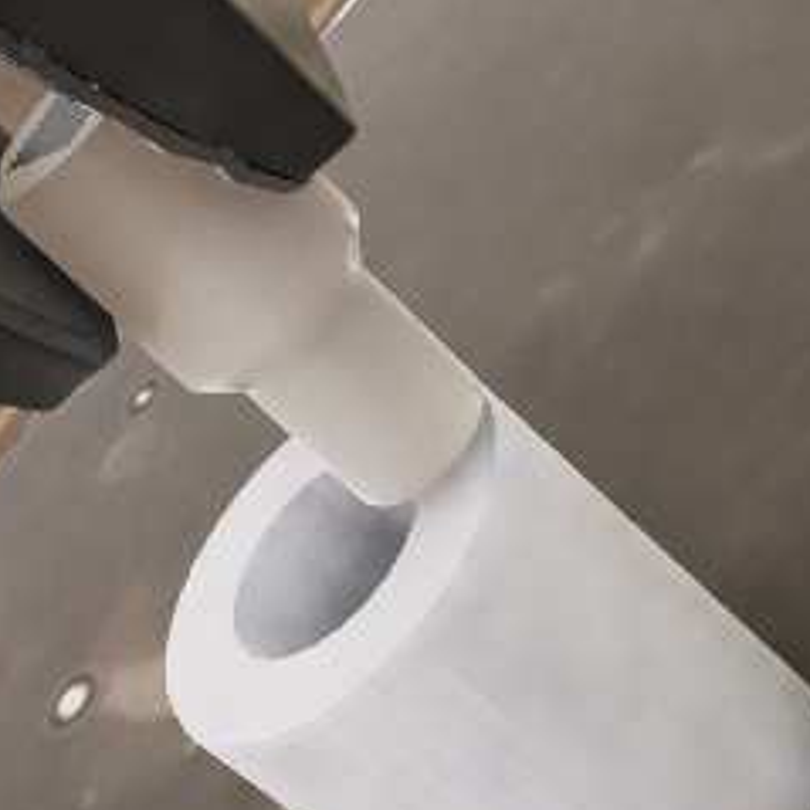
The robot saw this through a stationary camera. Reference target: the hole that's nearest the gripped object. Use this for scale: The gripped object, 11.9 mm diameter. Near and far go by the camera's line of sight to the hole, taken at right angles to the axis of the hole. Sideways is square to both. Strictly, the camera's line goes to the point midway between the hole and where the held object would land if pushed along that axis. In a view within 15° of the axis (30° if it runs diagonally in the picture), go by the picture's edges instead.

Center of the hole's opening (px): (323, 552)
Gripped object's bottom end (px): (425, 445)
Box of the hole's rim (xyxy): [233, 447, 419, 660]
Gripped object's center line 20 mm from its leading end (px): (146, 180)
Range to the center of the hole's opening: 14.0 cm
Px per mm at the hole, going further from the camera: 9.5
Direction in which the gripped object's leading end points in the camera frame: [0.69, 0.55, 0.47]
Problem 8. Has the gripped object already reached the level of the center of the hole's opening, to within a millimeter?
Yes
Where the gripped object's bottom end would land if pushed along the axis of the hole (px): (430, 450)
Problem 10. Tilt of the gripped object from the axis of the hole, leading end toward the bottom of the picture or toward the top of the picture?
Down
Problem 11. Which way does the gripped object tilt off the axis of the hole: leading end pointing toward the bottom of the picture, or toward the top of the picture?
Down
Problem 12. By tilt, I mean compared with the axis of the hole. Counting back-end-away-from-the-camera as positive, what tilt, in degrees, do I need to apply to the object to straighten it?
-6 degrees
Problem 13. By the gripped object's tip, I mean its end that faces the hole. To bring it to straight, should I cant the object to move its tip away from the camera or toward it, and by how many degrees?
Tip away from the camera, 6°
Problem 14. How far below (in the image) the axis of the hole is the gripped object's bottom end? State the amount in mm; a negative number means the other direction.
-7.5
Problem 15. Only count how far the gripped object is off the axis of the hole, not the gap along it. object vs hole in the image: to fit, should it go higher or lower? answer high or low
low
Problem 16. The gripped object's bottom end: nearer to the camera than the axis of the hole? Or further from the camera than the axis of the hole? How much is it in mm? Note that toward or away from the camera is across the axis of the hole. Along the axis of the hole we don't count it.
Nearer, 1.7 mm
